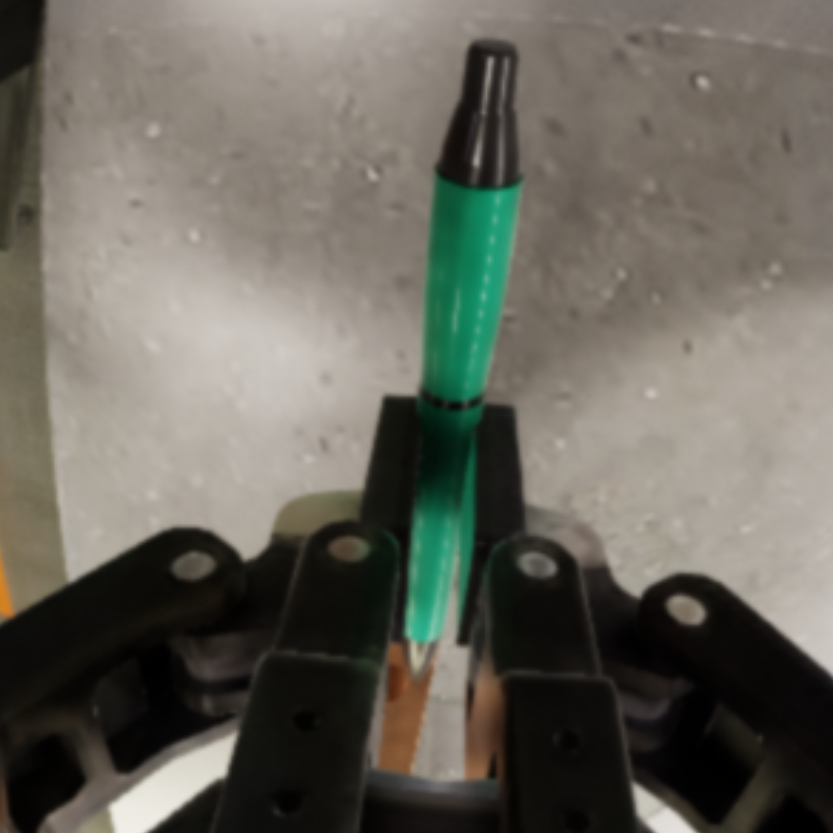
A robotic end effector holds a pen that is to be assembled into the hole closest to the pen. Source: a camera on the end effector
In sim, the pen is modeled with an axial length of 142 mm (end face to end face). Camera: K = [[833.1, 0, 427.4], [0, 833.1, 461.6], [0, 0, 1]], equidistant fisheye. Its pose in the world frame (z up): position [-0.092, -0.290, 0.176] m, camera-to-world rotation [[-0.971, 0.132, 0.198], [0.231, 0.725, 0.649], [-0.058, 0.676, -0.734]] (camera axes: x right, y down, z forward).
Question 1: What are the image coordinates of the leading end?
(415, 675)
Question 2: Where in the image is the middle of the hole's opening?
(386, 682)
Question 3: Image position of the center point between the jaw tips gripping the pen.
(443, 449)
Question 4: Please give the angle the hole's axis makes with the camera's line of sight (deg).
32
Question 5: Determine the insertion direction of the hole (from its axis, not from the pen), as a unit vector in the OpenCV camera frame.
[-0.11, 0.73, 0.68]
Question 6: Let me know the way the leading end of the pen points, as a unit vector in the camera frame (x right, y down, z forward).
[-0.08, 0.71, 0.70]
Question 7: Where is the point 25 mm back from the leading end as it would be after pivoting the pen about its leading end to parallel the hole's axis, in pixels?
(427, 613)
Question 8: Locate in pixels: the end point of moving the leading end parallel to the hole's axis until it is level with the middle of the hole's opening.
(411, 696)
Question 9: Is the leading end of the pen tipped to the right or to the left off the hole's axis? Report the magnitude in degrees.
2° right
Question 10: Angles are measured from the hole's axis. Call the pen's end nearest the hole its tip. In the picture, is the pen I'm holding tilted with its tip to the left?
No
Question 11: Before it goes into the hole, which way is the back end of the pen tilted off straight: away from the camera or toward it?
The back end is tilted 2° toward the camera.
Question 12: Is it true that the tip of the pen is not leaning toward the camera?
Yes
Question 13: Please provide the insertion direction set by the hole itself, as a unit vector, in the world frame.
[0.34, 0.94, 0.00]
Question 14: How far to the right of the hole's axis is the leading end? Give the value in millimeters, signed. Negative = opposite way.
7
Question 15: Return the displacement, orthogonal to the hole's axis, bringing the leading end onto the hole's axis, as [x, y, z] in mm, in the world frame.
[6.1, -2.2, -3.1]
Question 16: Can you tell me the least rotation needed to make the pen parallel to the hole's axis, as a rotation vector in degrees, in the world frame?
[2, -1, -2]
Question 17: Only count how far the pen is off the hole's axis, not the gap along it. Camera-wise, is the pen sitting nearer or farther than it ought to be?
nearer
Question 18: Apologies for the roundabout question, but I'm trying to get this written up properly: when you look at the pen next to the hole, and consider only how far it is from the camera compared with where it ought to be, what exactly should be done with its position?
Move it farther from the camera
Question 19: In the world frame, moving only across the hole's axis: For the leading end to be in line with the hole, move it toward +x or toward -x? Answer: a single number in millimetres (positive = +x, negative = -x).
6
